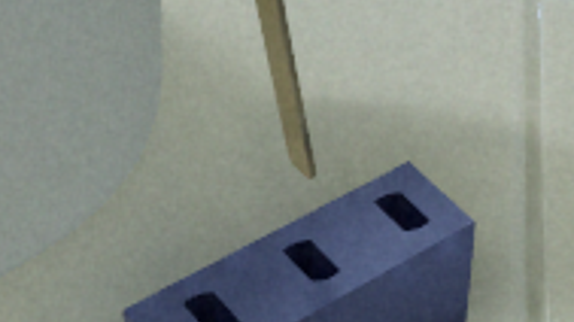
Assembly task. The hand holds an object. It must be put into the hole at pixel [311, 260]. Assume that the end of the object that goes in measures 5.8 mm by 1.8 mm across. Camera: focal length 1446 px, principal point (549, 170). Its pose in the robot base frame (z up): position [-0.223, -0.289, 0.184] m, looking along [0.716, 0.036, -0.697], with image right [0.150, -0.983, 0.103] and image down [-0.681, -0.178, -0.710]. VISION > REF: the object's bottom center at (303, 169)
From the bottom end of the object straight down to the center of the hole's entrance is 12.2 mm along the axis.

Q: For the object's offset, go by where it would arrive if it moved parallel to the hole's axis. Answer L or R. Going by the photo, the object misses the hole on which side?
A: L
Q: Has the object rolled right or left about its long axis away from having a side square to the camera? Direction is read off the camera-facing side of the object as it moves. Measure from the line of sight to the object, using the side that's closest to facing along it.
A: right
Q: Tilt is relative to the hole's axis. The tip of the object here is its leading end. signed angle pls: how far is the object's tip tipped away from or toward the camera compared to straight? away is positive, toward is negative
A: +4°
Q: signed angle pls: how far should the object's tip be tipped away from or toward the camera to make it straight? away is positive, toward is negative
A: -4°
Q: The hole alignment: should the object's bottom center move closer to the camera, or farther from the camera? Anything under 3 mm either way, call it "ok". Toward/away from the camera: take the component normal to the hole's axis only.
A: closer
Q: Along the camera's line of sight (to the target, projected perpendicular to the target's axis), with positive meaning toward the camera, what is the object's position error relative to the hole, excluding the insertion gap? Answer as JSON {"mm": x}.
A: {"mm": -6.2}
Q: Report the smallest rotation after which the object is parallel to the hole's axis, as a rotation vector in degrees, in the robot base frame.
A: [4, 5, 0]
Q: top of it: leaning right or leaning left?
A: left
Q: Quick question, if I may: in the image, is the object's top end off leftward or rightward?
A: It is off 5° leftward.
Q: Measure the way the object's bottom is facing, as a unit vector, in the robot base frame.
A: [0.09, -0.06, -0.99]
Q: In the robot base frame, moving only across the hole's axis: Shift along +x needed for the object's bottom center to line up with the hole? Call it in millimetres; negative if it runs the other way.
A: -5.7
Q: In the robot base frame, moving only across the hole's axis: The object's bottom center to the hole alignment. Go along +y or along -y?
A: -y
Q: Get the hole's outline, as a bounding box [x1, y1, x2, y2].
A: [283, 240, 339, 281]
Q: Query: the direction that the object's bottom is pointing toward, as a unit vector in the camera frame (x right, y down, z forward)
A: [-0.03, 0.66, 0.75]
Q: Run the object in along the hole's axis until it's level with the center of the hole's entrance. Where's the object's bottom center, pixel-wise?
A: (304, 228)
